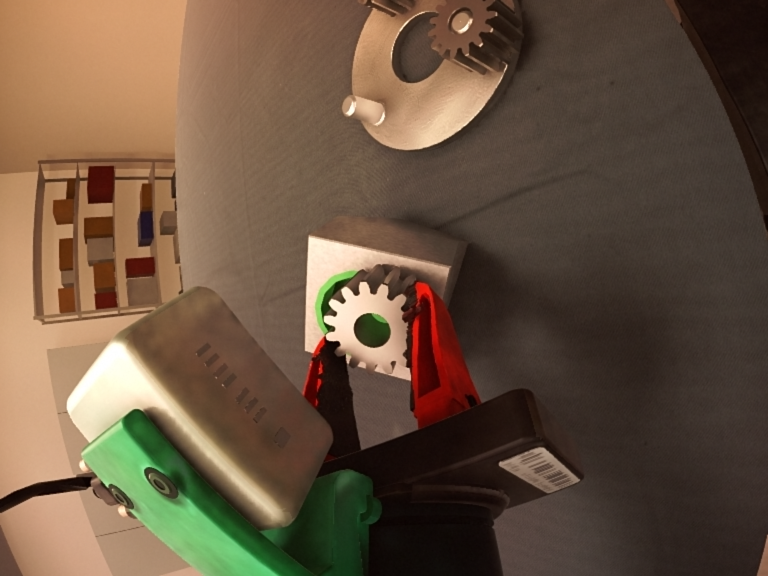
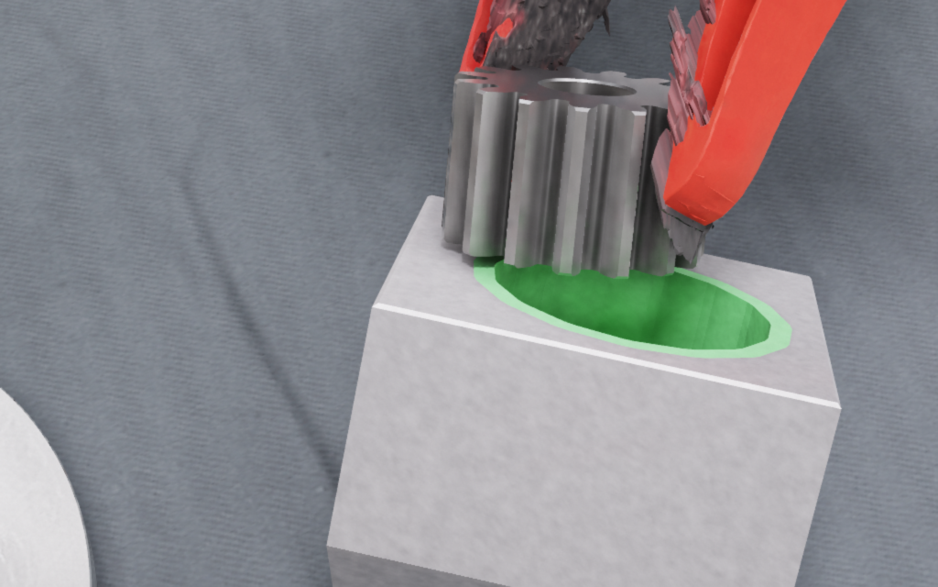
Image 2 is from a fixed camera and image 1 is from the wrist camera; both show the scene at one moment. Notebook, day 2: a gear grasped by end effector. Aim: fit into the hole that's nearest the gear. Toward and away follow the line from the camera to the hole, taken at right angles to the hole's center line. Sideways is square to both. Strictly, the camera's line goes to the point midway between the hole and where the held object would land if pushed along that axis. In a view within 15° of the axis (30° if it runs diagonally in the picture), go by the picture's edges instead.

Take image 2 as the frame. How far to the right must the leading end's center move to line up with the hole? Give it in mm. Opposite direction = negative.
11.2
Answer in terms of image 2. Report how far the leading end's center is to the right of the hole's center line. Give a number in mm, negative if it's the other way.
-11.2
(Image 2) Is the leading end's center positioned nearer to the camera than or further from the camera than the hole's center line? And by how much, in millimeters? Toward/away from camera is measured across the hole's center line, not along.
11.3 mm further
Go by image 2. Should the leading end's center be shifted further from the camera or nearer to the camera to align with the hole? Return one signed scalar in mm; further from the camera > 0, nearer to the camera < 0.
-11.3
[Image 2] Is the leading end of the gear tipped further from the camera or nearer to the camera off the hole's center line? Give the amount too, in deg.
2 degrees nearer
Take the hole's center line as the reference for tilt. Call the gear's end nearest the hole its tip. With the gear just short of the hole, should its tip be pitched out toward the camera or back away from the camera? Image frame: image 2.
Back away from the camera
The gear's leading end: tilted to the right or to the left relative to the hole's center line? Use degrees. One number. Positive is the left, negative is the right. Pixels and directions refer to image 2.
-6
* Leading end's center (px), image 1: [385, 307]
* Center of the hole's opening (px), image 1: [361, 318]
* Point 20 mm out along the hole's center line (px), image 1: [347, 339]
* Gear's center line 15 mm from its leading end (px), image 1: [377, 320]
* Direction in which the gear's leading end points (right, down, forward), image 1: [0.22, -0.32, 0.92]
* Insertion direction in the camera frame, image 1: [0.27, -0.41, 0.87]
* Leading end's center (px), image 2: [571, 245]
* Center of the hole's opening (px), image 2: [632, 297]
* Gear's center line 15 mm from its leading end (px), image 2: [580, 153]
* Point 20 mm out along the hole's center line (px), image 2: [660, 174]
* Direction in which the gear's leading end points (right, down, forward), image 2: [-0.09, 0.96, 0.25]
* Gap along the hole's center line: 3.1 mm
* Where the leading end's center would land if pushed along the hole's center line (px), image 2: [567, 263]
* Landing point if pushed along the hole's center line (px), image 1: [387, 304]
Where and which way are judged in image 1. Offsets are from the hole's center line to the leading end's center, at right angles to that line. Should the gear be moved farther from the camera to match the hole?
Yes
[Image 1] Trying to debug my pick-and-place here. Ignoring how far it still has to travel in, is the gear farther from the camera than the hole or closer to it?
Closer
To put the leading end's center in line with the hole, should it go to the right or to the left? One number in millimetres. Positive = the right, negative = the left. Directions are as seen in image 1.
-6.9
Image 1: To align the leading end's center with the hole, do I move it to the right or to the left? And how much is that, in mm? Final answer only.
6.9 mm left
